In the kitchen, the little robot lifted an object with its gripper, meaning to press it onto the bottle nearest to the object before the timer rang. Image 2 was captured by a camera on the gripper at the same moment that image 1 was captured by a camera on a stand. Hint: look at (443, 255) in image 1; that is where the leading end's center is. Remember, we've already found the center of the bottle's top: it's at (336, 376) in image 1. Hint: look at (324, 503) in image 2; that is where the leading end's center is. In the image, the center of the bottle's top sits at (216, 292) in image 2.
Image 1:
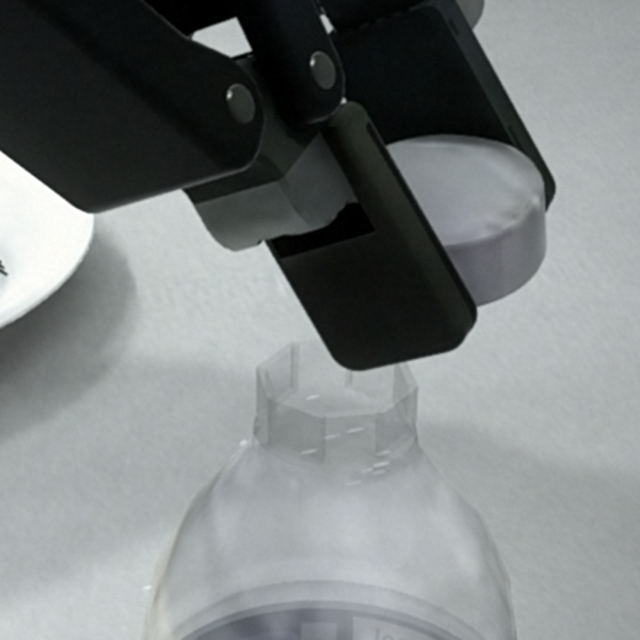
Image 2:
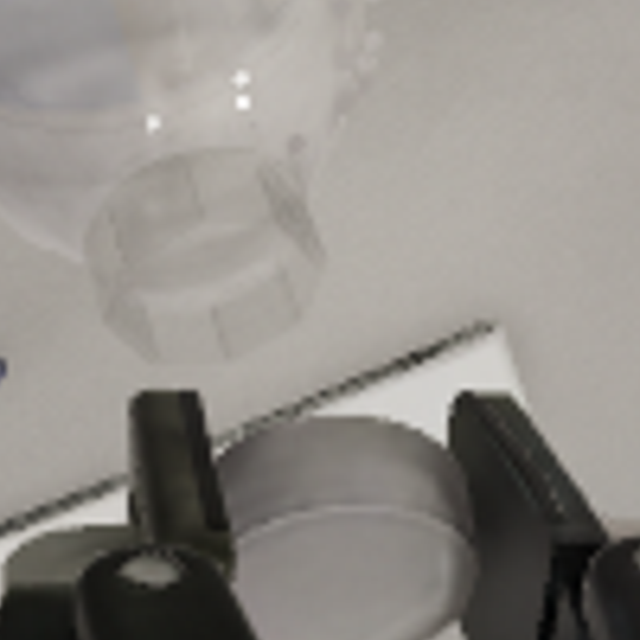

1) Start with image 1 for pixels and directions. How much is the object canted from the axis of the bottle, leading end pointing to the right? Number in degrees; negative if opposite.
6.4
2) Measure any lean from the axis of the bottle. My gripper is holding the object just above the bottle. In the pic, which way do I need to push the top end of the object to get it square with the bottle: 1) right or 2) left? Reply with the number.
1
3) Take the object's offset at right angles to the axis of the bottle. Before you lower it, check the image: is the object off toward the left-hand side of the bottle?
No
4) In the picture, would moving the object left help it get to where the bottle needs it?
Yes
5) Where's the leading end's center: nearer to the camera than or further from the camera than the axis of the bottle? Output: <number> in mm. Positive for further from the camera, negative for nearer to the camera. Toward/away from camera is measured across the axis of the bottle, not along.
3
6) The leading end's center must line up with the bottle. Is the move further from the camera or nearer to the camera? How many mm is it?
3 mm nearer
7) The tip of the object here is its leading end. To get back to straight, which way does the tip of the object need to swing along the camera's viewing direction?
Toward the camera
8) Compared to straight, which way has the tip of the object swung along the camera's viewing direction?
Away from the camera
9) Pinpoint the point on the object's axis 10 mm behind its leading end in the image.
(439, 197)
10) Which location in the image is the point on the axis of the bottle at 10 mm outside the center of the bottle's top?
(338, 317)
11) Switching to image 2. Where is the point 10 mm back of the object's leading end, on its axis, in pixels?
(334, 581)
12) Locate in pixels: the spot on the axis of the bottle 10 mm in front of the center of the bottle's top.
(238, 365)
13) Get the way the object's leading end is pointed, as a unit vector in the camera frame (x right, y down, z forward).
[0.00, -0.65, 0.76]
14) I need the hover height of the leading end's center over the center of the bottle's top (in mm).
19
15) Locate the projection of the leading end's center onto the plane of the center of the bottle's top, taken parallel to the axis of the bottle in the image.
(278, 362)
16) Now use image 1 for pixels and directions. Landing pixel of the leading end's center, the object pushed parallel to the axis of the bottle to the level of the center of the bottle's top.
(437, 370)
